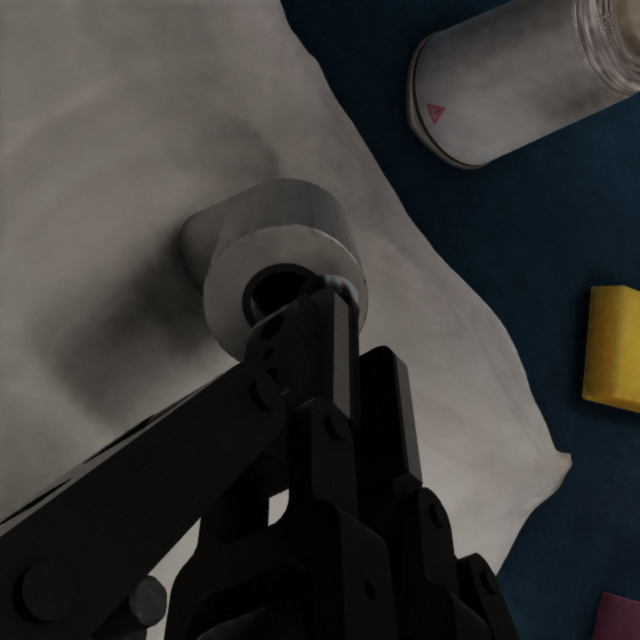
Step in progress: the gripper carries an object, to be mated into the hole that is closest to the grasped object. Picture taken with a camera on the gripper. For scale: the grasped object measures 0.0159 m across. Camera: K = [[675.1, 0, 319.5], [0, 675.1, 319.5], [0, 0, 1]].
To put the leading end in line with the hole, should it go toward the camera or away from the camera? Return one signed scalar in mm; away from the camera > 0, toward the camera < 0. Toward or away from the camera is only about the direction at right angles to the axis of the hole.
+4.9

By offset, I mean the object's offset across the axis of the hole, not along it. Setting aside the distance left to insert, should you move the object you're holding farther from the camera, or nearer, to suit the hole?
Farther

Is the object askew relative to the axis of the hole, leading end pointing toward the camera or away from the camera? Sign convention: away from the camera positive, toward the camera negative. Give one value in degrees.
-15.3

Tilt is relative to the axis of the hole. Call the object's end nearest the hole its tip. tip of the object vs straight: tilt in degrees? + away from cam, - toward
-15.3°
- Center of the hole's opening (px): (285, 304)
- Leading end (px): (328, 298)
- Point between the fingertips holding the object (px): (334, 363)
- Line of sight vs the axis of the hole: 23.9°
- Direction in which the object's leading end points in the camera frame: [0.02, -0.65, 0.76]

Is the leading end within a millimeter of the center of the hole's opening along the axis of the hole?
No
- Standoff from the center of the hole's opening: 8.4 mm
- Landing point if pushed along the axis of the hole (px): (326, 286)
